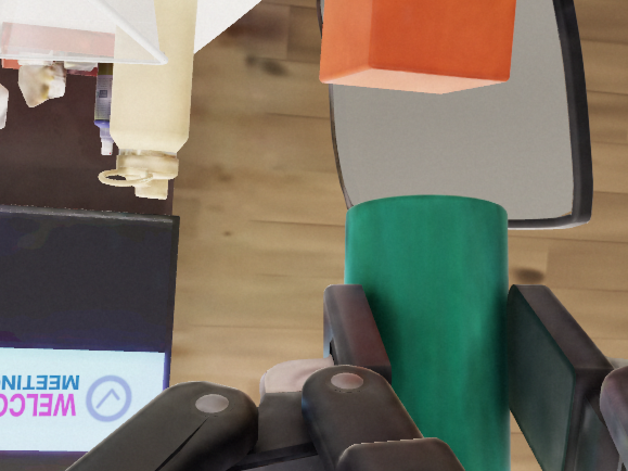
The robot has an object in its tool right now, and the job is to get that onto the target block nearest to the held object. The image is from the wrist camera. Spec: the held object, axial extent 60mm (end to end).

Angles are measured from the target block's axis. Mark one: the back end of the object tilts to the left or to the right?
right
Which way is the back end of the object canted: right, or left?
It's canted right.
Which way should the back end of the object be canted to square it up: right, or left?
It should be canted left.
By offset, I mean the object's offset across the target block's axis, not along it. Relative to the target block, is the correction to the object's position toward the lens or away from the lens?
Away from the lens
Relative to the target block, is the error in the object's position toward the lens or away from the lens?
Toward the lens
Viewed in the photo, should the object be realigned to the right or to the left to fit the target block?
Left
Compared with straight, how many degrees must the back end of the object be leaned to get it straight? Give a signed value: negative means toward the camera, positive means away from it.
+12°
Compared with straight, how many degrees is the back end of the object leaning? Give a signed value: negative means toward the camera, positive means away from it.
-12°
